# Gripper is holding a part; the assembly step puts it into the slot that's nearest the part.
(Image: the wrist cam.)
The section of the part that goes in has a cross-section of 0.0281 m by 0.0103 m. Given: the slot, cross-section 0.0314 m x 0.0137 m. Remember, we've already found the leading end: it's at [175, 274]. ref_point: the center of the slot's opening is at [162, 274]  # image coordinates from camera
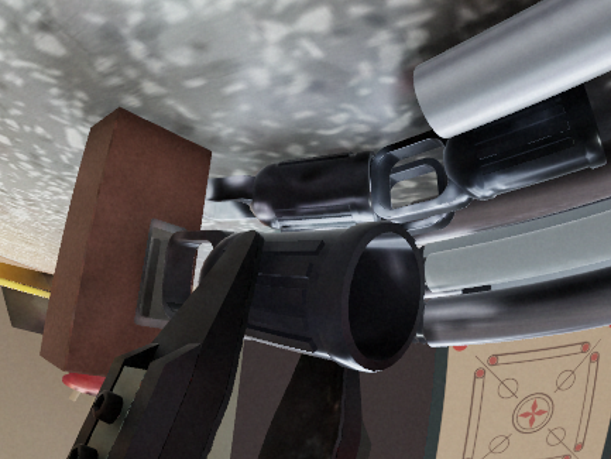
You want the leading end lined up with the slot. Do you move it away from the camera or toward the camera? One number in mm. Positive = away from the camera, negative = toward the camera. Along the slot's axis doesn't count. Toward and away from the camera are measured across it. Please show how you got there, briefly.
Leading end at [175, 274], slot at [162, 274]
Gap along the axis ≈ 7.6 mm
Pushed straight in, it lands at [163, 274]
Its miss has a component of 1.0 px away from the camera
Scale that way ≈ 2.42 px/mm
Offset = 1.0 / 2.42 = 0.4 mm
So: -0.4

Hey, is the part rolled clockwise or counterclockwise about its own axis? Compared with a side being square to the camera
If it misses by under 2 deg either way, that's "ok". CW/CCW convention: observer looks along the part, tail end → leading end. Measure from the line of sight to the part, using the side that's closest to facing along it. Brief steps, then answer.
Across its leading end, its midline runs from [172, 305] to [178, 242]
Square to the camera, that would run from [170, 304] to [181, 243]
So it's rolled about 6° counterclockwise
So: Counterclockwise

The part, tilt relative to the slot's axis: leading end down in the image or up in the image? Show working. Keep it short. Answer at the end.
Leading end at [175, 274]
50 mm back along its center line: [275, 290]
If it were straight, that would be at [293, 268]
The difference has a component of 20.0 px down in the image
At about 4.12 px/mm, that's 20.0 / 4.12 = 4.9 mm
Its tail end leans asin(4.9 / 50) = 6° that way, so its leading end points up in the image
So: Up

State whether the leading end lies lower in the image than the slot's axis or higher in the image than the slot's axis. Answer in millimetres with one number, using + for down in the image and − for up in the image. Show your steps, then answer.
Leading end at [175, 274], slot at [162, 274]
Gap along the axis ≈ 7.6 mm
Pushed straight in, it lands at [163, 274]
Its miss has a component of 0.7 px up in the image
Scale that way ≈ 2.84 px/mm
Offset = 0.7 / 2.84 = 0.2 mm
So: -0.2

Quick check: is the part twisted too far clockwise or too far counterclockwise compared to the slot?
counterclockwise

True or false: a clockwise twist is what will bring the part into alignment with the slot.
True

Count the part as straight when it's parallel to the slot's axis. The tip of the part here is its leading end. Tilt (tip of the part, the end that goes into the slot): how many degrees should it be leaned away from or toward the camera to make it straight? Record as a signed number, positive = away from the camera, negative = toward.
-7°

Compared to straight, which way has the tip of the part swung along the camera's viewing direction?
Away from the camera

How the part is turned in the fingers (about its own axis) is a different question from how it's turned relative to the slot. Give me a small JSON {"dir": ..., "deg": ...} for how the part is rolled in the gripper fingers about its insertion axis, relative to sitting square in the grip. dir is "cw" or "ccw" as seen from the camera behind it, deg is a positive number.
{"dir": "ccw", "deg": 27}

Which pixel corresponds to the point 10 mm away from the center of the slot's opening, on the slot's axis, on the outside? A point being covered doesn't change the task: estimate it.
[178, 274]

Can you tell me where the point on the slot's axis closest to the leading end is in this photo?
[174, 274]
